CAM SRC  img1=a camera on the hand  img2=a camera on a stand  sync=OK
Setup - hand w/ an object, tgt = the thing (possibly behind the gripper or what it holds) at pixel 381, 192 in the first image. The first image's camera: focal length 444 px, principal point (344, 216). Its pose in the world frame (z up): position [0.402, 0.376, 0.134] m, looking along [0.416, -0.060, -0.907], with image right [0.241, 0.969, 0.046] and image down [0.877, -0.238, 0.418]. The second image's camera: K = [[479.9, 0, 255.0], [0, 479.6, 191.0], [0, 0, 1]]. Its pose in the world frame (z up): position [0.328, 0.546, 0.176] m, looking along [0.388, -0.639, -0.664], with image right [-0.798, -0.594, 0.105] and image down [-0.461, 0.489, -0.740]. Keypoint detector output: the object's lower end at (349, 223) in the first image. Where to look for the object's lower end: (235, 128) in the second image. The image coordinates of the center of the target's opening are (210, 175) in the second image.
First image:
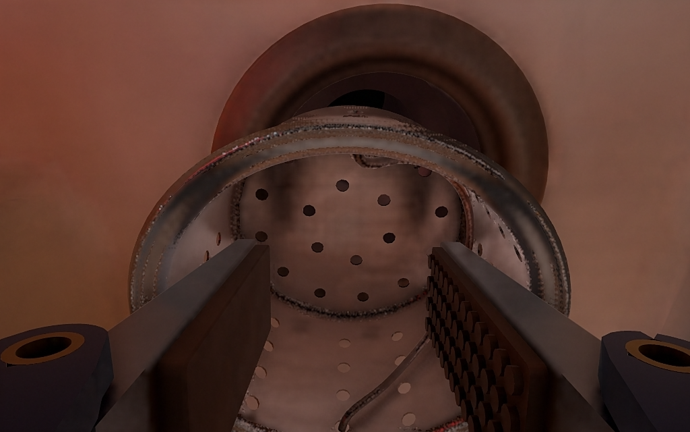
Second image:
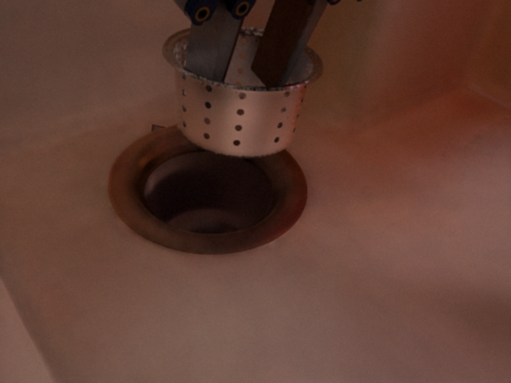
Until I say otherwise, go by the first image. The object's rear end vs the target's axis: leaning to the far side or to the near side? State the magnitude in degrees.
2° to the far side

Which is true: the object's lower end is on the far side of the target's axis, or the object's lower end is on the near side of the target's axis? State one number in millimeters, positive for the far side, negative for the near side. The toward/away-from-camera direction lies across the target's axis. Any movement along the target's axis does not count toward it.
-7

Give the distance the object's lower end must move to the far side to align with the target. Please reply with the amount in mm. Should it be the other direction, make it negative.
7

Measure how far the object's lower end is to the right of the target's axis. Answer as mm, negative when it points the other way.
-11

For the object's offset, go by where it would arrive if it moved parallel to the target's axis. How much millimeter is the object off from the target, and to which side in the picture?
11 mm to the left

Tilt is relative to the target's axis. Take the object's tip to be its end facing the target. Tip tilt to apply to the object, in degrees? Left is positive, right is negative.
+4°

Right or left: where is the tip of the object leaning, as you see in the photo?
right

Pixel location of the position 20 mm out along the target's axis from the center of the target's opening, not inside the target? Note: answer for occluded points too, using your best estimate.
(390, 217)

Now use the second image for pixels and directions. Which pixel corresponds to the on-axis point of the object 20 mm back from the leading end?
(239, 94)

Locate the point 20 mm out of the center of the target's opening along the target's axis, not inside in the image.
(211, 148)

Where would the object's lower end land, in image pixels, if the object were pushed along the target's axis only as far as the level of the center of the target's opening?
(231, 172)

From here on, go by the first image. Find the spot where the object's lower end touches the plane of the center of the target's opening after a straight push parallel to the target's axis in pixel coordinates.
(344, 182)

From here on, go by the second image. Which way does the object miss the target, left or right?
right

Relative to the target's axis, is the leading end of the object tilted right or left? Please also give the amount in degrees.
1° left

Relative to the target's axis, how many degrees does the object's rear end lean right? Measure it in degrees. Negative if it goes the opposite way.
1
